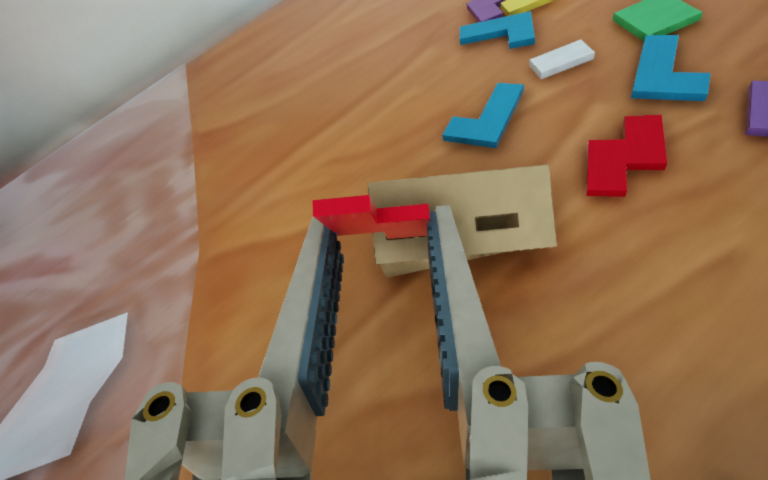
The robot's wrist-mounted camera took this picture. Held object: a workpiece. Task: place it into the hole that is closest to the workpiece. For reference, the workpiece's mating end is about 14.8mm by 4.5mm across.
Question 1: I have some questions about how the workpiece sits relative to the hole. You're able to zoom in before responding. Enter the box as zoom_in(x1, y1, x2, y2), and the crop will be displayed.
zoom_in(360, 190, 460, 290)
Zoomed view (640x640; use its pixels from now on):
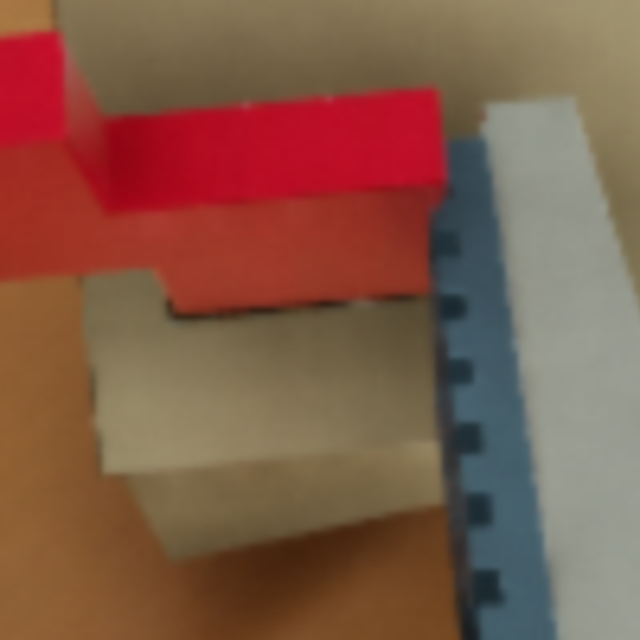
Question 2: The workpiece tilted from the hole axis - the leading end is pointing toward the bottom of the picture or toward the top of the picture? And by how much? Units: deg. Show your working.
Leading end at (304, 264)
30 mm back along its center line: (276, 148)
If it were straight, that would be at (339, 254)
The difference has a component of 106.7 px toward the top of the picture
At about 22.42 px/mm, that's 106.7 / 22.42 = 4.8 mm
Its back end leans asin(4.8 / 30) = 9° that way, so its leading end points toward the bottom of the picture
Answer: down, 9°
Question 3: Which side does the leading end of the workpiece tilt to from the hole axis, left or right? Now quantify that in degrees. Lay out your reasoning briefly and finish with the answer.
Leading end at (304, 264)
30 mm back along its center line: (276, 148)
If it were straight, that would be at (339, 254)
The difference has a component of 61.6 px left
At about 22.42 px/mm, that's 61.6 / 22.42 = 2.7 mm
Its back end leans asin(2.7 / 30) = 5° that way, so its leading end points right
Answer: right, 5°
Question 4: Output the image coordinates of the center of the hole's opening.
(300, 263)
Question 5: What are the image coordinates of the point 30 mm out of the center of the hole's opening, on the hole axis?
(333, 252)
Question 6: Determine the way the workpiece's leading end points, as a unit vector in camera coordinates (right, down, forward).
[0.10, 0.15, 0.98]
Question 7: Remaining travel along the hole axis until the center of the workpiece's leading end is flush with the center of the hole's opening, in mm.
Can't tell exactly from nearly end-on: about 0 to 9 mm. A side view would settle it.
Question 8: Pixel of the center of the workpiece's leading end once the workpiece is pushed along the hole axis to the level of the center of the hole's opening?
(302, 265)
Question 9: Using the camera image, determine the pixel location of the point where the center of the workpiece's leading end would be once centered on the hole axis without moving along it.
(302, 262)
